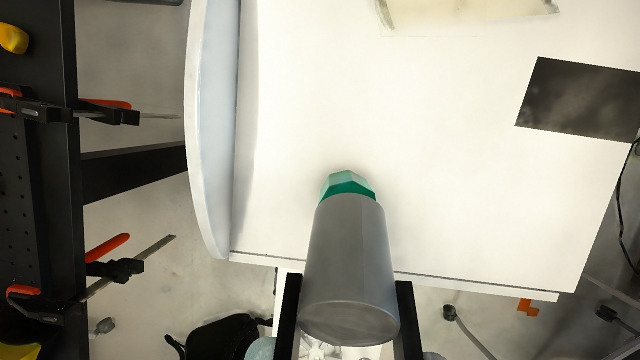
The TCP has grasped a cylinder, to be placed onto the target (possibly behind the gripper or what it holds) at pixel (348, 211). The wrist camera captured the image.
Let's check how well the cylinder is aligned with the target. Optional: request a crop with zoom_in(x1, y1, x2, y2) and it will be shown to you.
zoom_in(260, 140, 480, 360)
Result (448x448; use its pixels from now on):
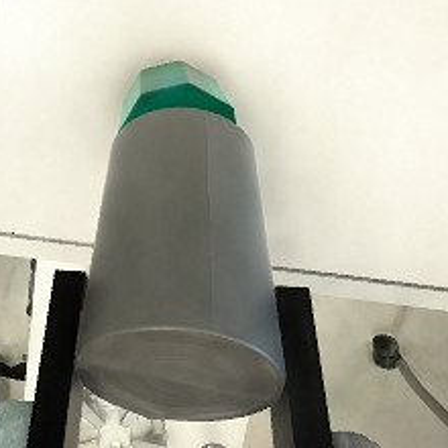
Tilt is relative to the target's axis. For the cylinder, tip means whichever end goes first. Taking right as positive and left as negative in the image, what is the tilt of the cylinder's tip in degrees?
9°
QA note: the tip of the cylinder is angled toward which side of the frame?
Right
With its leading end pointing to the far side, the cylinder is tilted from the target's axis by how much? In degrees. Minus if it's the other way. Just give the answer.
-24
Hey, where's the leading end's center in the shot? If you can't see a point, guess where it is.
(182, 159)
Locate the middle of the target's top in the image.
(179, 145)
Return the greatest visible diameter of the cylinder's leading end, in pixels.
146
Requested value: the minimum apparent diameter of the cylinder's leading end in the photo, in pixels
100
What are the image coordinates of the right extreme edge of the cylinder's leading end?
(256, 154)
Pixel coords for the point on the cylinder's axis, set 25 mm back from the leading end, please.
(180, 230)
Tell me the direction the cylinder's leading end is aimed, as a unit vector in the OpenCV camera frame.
[0.11, -0.62, 0.78]
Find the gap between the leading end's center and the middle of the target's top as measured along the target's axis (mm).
13
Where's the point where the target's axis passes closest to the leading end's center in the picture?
(182, 159)
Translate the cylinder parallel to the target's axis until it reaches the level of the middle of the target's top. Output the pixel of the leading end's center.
(179, 144)
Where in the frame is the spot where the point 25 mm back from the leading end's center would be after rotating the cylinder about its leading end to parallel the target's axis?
(189, 196)
